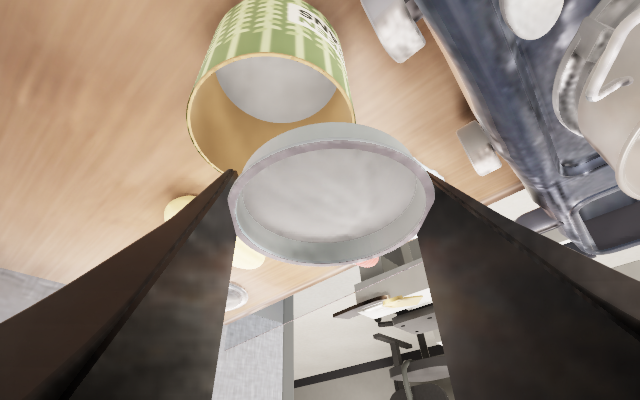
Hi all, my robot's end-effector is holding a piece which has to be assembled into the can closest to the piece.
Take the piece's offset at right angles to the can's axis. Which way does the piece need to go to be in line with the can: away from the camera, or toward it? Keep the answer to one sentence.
It needs to go toward the camera.
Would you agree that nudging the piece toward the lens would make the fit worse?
No
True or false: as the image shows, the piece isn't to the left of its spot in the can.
True
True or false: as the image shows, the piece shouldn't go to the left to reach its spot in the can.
False
